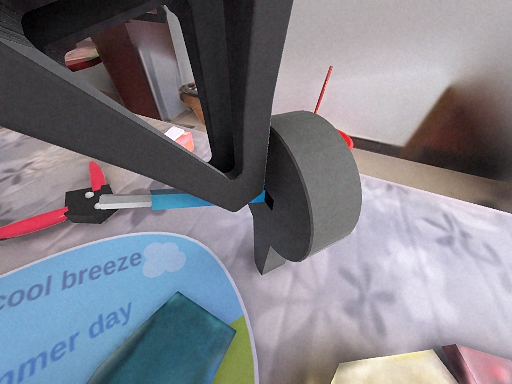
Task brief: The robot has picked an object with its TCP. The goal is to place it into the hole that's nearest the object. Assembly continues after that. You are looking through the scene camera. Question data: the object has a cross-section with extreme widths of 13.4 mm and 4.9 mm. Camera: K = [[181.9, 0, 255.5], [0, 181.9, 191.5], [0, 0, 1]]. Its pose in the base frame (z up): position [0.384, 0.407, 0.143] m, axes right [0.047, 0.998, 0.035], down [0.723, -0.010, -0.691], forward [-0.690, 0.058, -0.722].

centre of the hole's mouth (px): (263, 193)
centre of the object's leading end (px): (256, 191)
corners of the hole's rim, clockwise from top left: (256, 176), (273, 200), (272, 211), (255, 188)
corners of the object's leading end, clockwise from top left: (249, 183), (265, 190), (264, 201), (248, 193)
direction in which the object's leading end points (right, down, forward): [0.86, -0.06, 0.50]
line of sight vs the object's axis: 60 deg
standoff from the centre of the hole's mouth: 3.3 mm
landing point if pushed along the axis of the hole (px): (263, 189)
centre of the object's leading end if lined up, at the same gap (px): (257, 196)
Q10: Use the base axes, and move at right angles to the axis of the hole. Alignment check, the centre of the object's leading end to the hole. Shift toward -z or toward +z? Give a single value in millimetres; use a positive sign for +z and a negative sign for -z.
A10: -1.7
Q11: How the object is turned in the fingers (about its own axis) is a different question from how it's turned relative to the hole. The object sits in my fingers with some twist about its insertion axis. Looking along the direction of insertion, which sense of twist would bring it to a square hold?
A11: Clockwise
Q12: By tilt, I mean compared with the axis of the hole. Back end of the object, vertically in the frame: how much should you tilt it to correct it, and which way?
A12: 13°, down
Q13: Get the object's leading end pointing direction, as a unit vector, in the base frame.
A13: [-0.35, 0.89, -0.29]
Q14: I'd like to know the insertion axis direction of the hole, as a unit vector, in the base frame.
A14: [-0.40, 0.91, 0.00]
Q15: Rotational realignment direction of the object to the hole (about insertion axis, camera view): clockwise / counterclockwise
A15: clockwise
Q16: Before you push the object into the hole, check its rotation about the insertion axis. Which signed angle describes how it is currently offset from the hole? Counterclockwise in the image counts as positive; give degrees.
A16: +27°
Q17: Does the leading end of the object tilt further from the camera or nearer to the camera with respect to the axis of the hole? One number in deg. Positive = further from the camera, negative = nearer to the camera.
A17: 12
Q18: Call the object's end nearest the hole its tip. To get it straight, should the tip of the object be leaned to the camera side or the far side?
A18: Lean it 12° to the camera side.
